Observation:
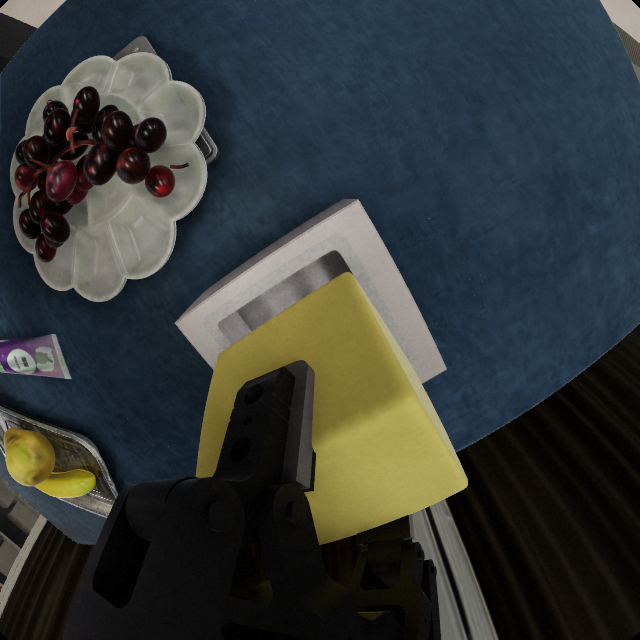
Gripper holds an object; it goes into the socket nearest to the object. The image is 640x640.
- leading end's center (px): [321, 364]
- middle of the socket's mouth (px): [312, 344]
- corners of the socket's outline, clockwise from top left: [215, 324], [336, 246], [403, 360], [294, 418]
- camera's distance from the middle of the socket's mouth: 16.4 cm
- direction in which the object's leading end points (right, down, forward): [-0.11, -0.52, 0.84]
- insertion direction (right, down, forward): [-0.04, -0.38, 0.92]
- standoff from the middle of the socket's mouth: 22 mm
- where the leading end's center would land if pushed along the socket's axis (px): [319, 343]

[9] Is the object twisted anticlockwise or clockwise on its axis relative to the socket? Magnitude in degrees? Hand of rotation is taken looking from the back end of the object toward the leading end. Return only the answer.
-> 2° anticlockwise

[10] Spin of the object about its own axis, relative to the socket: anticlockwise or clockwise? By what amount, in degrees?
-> 2° anticlockwise

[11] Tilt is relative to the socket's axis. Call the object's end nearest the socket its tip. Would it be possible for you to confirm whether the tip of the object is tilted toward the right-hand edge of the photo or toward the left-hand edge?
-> It is tilted toward the left-hand edge.

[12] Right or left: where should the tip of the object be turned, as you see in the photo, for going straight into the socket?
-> right

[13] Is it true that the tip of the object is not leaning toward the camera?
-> No

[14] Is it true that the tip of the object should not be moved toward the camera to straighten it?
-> Yes
